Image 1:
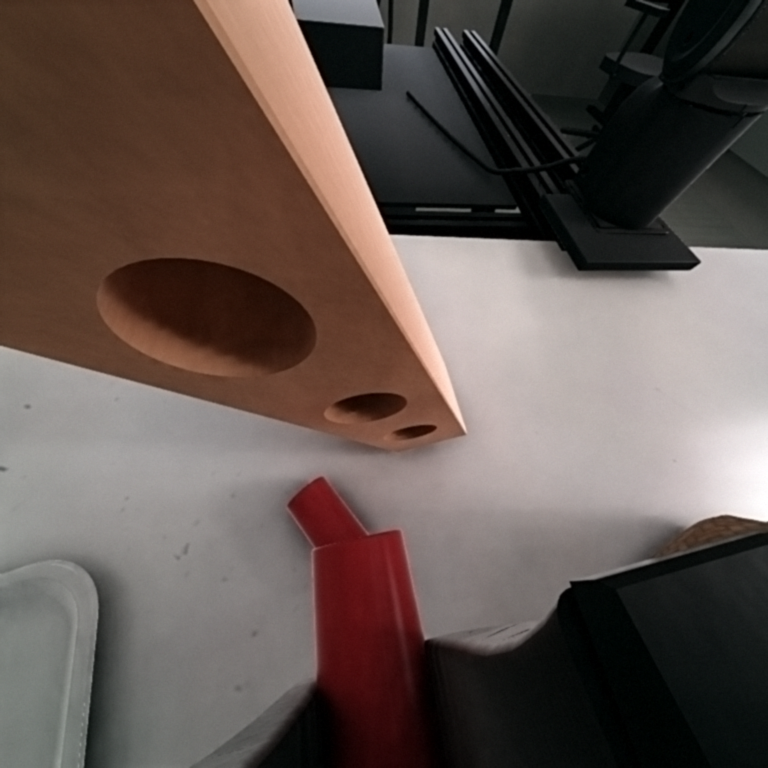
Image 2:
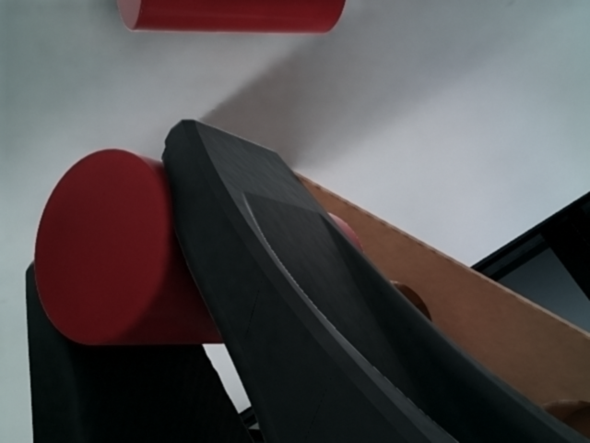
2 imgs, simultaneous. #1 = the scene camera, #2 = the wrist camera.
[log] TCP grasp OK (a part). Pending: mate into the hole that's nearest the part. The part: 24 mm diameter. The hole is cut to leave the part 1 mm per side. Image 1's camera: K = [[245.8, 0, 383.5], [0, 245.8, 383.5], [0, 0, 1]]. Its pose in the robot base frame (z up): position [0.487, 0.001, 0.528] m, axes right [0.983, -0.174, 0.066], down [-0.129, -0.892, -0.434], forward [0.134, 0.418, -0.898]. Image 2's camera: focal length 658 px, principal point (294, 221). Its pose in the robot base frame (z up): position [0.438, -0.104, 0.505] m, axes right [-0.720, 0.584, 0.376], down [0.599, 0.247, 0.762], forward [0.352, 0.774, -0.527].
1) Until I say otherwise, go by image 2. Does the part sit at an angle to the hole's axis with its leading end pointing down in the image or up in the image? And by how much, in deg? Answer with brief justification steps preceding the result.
Leading end at (309, 275)
30 mm back along its center line: (199, 259)
If it were straight, that would be at (193, 238)
The difference has a component of 19.3 px down in the image
At about 6.89 px/mm, that's 19.3 / 6.89 = 2.8 mm
Its back end leans asin(2.8 / 30) = 5° that way, so its leading end points up in the image
Answer: up, 5 degrees
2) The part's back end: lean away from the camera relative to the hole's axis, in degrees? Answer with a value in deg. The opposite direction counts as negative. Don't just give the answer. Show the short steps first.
Leading end at (309, 275)
30 mm back along its center line: (199, 259)
If it were straight, that would be at (193, 238)
The difference has a component of 10.2 px towards the camera
At about 4.77 px/mm, that's 10.2 / 4.77 = 2.1 mm
Its back end leans asin(2.1 / 30) = 4° that way, so its leading end points away from the camera
Answer: -4
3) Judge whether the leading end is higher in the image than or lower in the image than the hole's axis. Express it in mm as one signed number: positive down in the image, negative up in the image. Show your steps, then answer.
Leading end at (309, 275), hole at (379, 337)
Gap along the axis ≈ 34.1 mm
Pushed straight in, it lands at (396, 303)
Its miss has a component of 36.9 px up in the image
Scale that way ≈ 4.53 px/mm
Offset = 36.9 / 4.53 = 8.1 mm
Answer: -8.1
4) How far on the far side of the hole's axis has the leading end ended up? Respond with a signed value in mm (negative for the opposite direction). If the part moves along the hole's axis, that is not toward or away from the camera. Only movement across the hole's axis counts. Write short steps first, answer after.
Image 2: leading end at (309, 275), hole at (379, 337)
Image 1: leading end at (358, 538), hole at (366, 410)
Let g be the gap along the axis, d the offset away from image 2's camera, and s the offset downward in image 2
s ≈ -8.1 mm
In image 2 it looks 14.6 mm out along the axis: 0.49 g + 0.87 d + 0.05 s = 14.6
In image 1 it looks 33.4 mm out along the axis: 0.94 g + 0.25 d - 0.22 s = 33.4
Solving: g = 34.2 mm, d = -2.0 mm
Answer: -2.0
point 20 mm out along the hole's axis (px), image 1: (376, 476)
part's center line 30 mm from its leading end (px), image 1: (379, 708)
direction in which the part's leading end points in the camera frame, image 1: [-0.20, -0.83, 0.52]
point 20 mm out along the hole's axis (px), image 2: (331, 326)
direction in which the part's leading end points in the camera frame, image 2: [0.55, 0.15, 0.82]
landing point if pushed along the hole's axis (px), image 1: (344, 417)
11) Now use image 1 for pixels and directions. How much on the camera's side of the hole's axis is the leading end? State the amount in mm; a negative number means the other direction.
-4.1
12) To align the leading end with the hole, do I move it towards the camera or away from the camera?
towards
